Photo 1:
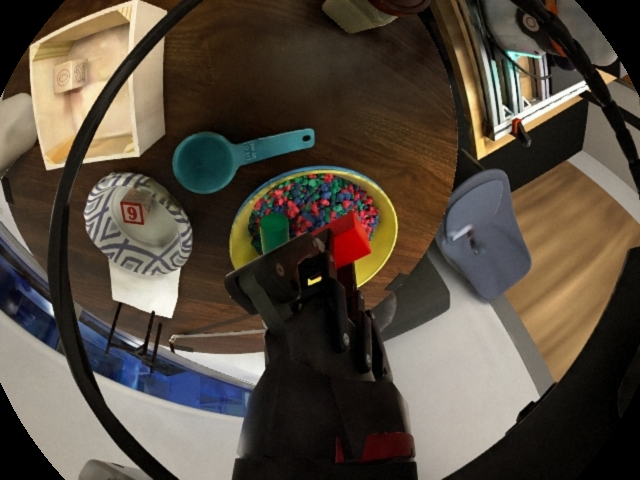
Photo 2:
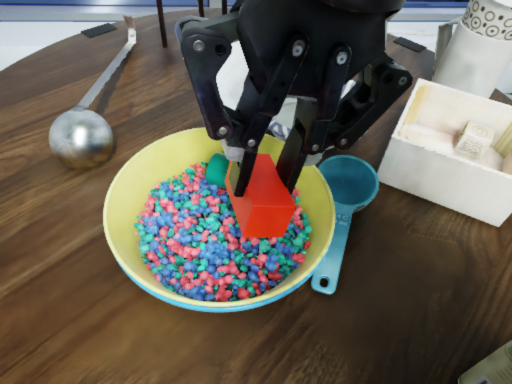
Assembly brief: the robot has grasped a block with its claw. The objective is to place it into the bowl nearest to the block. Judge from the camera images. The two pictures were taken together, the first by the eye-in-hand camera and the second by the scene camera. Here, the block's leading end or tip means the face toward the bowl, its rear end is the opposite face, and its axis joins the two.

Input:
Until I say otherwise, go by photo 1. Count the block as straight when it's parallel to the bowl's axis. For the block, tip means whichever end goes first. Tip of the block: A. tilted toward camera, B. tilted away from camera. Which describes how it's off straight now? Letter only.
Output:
B
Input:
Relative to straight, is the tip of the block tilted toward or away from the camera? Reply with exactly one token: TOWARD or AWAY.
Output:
AWAY
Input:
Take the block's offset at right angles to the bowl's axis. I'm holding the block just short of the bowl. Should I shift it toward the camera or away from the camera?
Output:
I should shift it away from the camera.
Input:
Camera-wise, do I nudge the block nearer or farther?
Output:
farther
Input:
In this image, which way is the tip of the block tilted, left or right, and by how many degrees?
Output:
Right, 11 degrees
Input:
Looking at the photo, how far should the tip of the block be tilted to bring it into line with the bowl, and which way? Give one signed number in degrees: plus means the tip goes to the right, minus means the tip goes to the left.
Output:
-11°
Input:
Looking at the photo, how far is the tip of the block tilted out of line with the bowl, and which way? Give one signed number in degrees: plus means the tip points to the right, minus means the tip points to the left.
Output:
11°
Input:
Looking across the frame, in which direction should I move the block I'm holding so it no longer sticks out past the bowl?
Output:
To the left.
